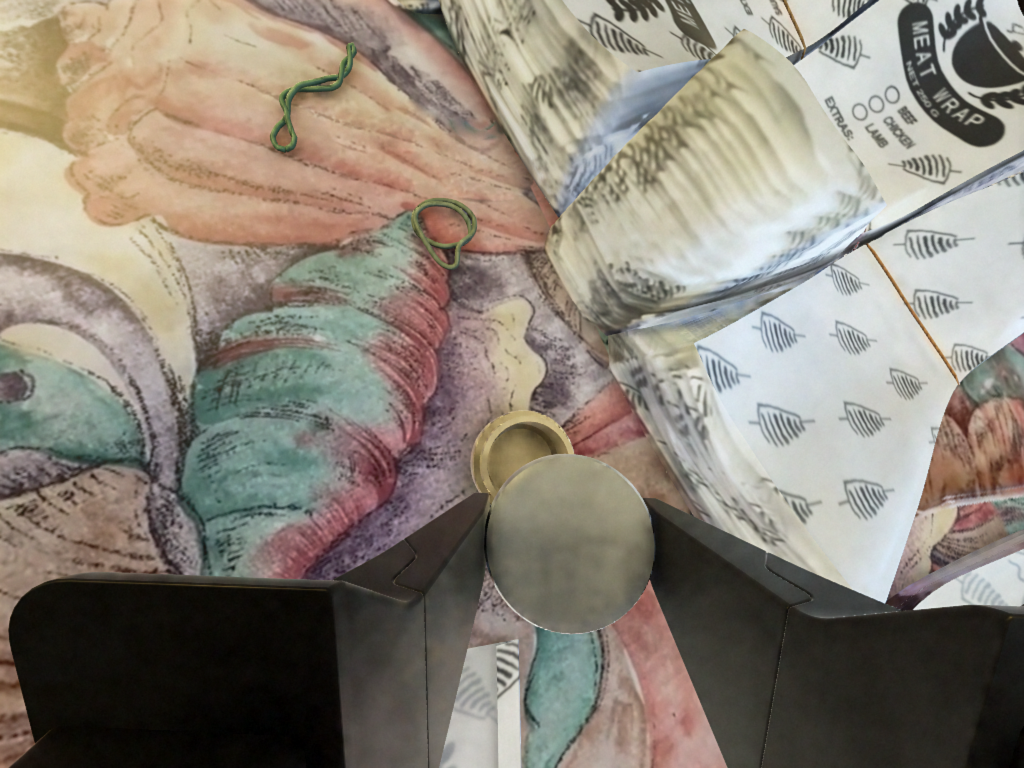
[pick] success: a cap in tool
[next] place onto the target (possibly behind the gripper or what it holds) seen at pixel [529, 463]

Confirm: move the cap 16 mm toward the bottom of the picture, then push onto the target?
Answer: No. That move goes the wrong way. Swing the cap's rear end 11° to the right, pivoting on its leading end. Move the cap 16 mm toward the top of the picture. Then push it straight on.
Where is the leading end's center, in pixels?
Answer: (565, 534)
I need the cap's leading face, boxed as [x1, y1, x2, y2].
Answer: [486, 453, 646, 621]
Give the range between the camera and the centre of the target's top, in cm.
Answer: 14.3 cm
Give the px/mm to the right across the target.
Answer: 2.8
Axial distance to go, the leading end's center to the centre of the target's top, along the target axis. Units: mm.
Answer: Can't tell exactly when looking along the axis: probably 30 to 45 mm. A side view would help.
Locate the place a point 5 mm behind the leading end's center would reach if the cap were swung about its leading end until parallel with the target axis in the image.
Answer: (572, 539)
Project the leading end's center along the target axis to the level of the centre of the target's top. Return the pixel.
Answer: (530, 510)
